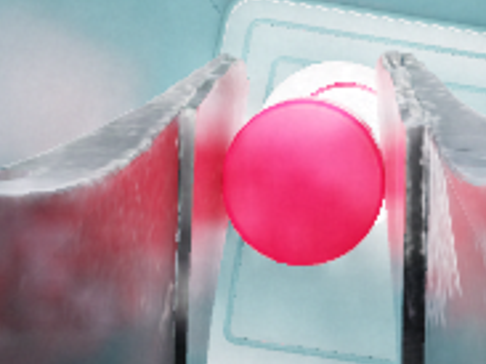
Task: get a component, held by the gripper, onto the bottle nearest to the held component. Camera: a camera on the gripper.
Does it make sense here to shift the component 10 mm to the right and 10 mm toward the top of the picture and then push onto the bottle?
No. Tilt the component's back end 5 deg to the right and 8 deg toward the top of the picture, pivoting on its lower end. Then make that move, and push it straight on.
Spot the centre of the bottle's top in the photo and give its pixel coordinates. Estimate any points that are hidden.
[348, 134]
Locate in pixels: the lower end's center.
[308, 172]
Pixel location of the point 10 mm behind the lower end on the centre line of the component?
[304, 180]
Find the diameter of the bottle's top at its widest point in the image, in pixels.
95 px
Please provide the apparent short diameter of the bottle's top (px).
93 px
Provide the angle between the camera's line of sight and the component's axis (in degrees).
10 deg
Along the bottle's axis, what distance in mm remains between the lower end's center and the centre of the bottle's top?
Unclear when looking along the axis: about 21 to 39 mm. A side view would settle it.
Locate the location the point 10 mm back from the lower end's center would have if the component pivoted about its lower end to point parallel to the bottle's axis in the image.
[308, 172]
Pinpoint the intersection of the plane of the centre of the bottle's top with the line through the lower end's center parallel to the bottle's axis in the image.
[309, 173]
